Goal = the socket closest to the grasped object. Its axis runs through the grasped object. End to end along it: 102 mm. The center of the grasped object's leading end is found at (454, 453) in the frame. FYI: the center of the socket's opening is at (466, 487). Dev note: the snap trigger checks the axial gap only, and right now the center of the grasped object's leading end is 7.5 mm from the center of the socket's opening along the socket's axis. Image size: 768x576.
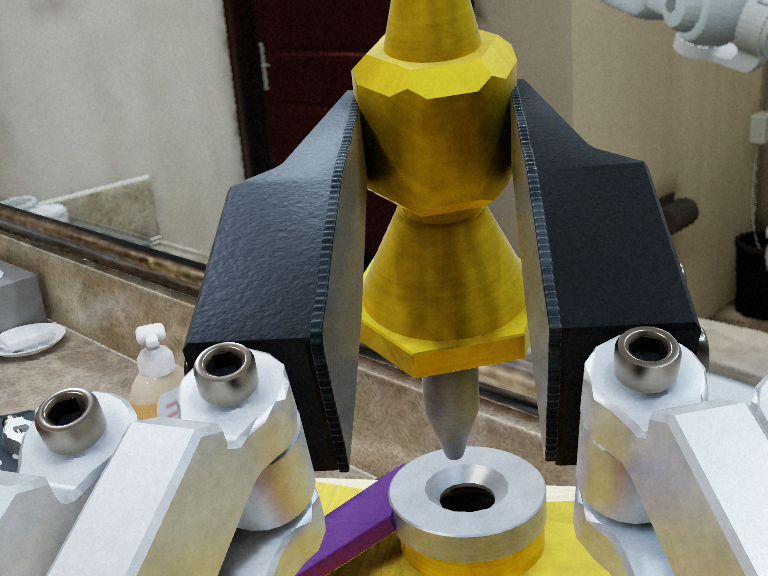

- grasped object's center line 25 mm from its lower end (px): (448, 350)
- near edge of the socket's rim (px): (468, 510)
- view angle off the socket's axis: 56°
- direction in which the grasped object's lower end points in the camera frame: [0.08, 0.81, 0.57]
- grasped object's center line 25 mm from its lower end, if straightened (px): (446, 331)
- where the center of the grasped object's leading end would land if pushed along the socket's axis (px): (456, 487)
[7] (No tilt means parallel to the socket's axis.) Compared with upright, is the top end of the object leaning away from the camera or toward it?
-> toward
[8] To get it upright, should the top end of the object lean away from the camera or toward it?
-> away
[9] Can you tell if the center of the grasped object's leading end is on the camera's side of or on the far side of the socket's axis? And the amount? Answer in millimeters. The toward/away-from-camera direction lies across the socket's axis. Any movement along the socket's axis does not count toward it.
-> 0.2 mm to the far side
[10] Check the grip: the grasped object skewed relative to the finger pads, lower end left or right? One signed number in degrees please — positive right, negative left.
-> -1
